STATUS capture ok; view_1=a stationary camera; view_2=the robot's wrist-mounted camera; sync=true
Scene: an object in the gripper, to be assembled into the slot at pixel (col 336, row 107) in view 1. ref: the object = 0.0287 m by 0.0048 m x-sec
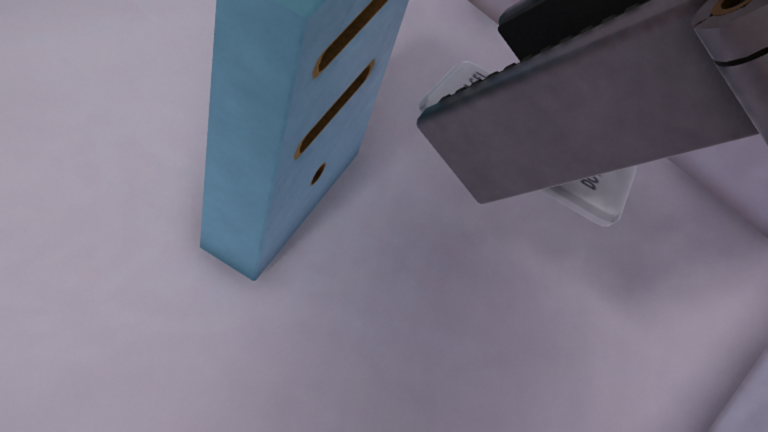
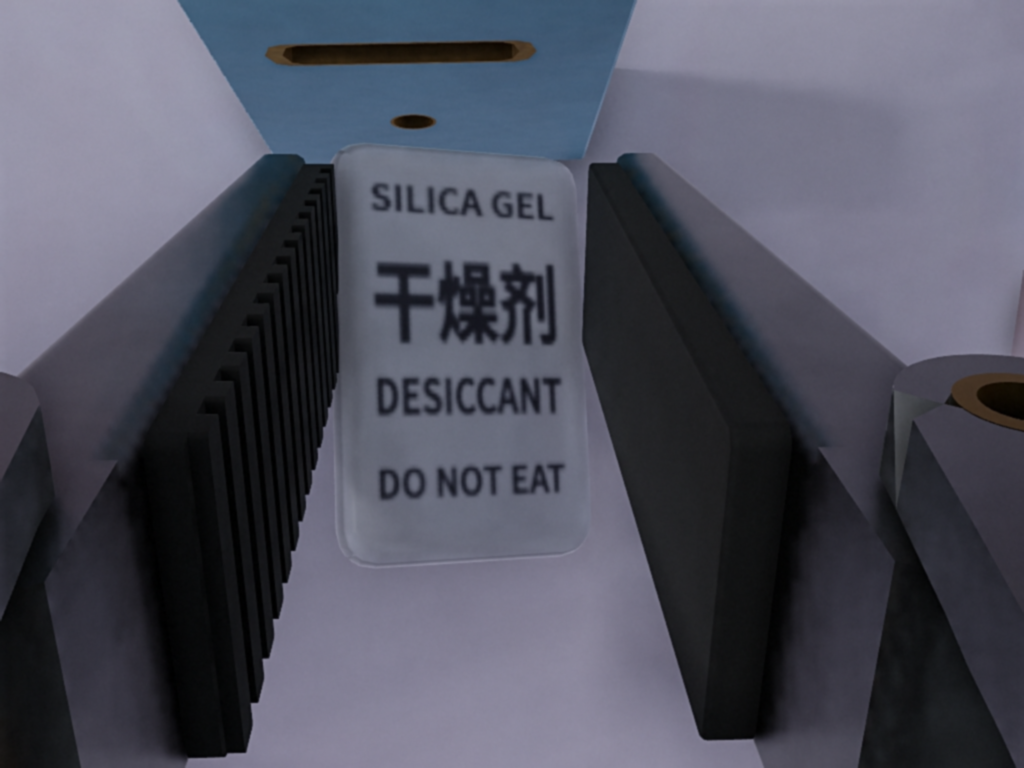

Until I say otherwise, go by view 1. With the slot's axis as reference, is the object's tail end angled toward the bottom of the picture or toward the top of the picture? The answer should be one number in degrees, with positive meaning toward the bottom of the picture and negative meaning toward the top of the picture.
-1
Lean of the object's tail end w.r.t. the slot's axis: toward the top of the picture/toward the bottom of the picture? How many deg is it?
1° up
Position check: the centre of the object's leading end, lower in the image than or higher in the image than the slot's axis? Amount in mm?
15.7 mm higher
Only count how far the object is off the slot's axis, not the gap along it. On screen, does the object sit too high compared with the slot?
Yes
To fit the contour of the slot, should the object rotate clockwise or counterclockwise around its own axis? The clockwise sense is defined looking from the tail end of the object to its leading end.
counterclockwise
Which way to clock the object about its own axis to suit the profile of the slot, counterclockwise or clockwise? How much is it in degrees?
19° counterclockwise
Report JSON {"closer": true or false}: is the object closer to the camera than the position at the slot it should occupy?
{"closer": true}
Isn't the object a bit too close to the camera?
Yes
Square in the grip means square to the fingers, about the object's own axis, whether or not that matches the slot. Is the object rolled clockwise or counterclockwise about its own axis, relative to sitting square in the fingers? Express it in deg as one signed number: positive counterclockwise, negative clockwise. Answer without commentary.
-18
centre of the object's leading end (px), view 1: (437, 83)
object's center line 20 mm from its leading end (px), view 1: (520, 131)
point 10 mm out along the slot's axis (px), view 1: (374, 130)
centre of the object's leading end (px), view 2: (456, 149)
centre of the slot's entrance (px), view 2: (401, 53)
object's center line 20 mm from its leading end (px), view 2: (462, 328)
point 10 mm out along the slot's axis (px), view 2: (403, 130)
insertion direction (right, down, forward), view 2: [-0.03, -1.00, 0.09]
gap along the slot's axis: 17.7 mm
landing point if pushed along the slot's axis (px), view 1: (366, 40)
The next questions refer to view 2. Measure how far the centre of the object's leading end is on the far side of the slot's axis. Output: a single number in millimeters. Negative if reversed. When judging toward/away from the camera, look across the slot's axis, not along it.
-16.3
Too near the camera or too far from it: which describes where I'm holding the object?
Too near the camera.
